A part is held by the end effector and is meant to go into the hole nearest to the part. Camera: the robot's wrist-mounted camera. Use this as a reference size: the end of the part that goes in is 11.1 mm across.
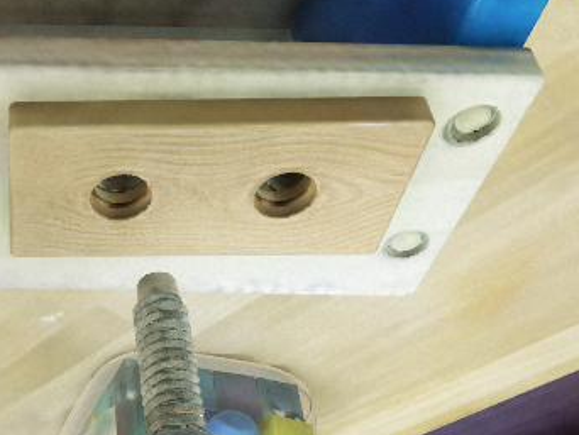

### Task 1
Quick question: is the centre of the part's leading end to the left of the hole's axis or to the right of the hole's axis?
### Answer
right
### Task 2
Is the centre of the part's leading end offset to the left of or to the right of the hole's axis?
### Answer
right
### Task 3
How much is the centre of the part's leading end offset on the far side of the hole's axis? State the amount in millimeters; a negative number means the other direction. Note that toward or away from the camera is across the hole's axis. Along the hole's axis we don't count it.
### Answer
3.1
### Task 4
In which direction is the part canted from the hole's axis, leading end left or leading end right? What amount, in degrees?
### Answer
0.9° left
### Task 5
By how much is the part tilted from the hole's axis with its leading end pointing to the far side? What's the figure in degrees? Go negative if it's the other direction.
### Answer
-1.1
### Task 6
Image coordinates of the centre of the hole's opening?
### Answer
(120,198)
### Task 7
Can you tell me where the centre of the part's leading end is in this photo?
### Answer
(156,282)
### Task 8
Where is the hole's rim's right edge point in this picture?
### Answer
(151,194)
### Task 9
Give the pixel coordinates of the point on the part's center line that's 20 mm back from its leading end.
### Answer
(166,359)
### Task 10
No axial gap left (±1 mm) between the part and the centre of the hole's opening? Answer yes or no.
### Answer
no
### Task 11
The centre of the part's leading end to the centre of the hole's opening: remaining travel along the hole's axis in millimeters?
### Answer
23.3 mm
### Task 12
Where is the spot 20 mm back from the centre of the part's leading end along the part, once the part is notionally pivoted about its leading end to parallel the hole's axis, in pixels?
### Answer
(164,358)
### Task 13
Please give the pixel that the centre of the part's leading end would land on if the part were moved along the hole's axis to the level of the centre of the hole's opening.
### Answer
(147,204)
